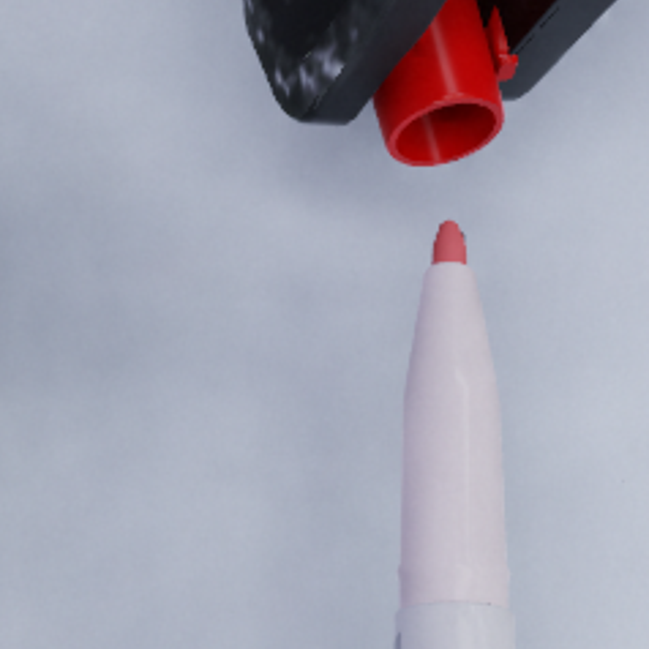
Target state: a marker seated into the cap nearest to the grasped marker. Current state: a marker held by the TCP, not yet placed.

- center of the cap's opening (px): (446, 133)
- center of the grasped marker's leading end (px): (449, 221)
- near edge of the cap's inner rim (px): (439, 107)
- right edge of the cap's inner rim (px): (496, 117)
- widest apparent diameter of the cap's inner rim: 104 px
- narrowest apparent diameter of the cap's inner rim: 52 px
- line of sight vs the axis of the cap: 63°
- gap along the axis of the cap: 8.6 mm
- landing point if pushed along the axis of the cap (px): (422, 122)
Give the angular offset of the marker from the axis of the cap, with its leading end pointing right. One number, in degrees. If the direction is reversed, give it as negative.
+14
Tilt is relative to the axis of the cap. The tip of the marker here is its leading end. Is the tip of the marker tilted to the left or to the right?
The tip is tilted to the right.
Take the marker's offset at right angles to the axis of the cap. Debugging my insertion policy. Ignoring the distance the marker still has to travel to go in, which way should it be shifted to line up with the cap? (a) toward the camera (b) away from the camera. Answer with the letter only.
b
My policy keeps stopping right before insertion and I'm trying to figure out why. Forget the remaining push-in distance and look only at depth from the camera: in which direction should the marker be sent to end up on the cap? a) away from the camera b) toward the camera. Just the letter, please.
a
